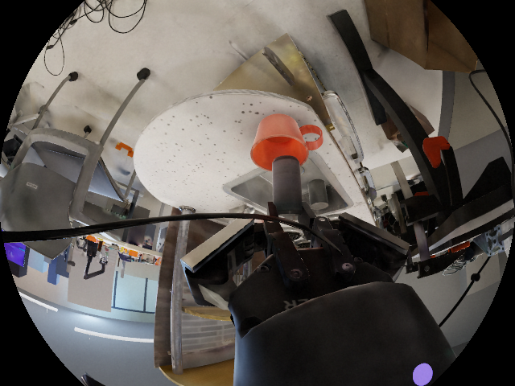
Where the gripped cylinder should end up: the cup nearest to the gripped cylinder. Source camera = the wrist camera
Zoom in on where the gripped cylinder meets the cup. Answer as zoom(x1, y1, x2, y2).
zoom(220, 120, 350, 250)
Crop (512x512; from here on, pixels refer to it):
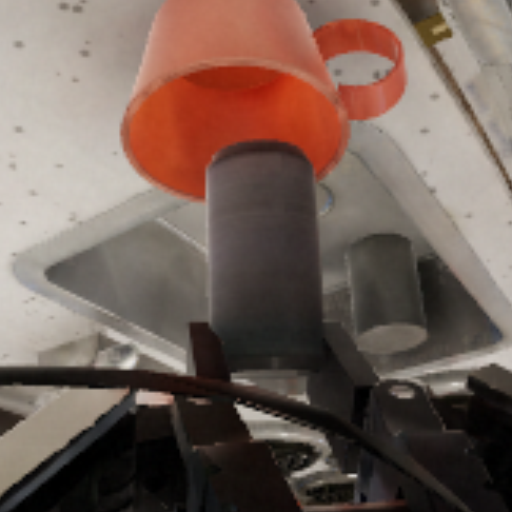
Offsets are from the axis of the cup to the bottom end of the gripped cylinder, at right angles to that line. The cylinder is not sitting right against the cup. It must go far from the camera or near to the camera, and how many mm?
Near to the camera, by 2.3 mm.
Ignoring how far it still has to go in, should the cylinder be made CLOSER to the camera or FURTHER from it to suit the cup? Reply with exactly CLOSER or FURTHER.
CLOSER
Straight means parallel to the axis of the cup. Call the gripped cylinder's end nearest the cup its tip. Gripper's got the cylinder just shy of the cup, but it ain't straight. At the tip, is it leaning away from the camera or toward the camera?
Toward
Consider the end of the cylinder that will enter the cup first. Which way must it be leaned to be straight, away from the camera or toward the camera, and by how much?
Away from the camera, 15.2°
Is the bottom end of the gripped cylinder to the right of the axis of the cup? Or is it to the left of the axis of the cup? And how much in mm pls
right, 5.6 mm
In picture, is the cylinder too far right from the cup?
Yes
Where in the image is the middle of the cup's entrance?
(235, 142)
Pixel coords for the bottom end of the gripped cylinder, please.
(259, 158)
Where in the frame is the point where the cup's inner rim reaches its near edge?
(229, 66)
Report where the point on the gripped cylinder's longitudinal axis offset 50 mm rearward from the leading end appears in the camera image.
(267, 357)
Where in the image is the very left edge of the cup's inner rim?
(130, 149)
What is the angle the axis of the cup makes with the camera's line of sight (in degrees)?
50.5 degrees
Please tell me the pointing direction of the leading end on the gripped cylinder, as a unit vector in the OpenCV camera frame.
[0.00, -0.98, 0.22]
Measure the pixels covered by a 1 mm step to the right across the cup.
4.0
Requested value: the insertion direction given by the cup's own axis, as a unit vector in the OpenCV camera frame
[0.03, -0.89, 0.46]
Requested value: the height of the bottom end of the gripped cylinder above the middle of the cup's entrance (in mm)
3.7 mm
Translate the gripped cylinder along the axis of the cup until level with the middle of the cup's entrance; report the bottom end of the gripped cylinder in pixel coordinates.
(258, 147)
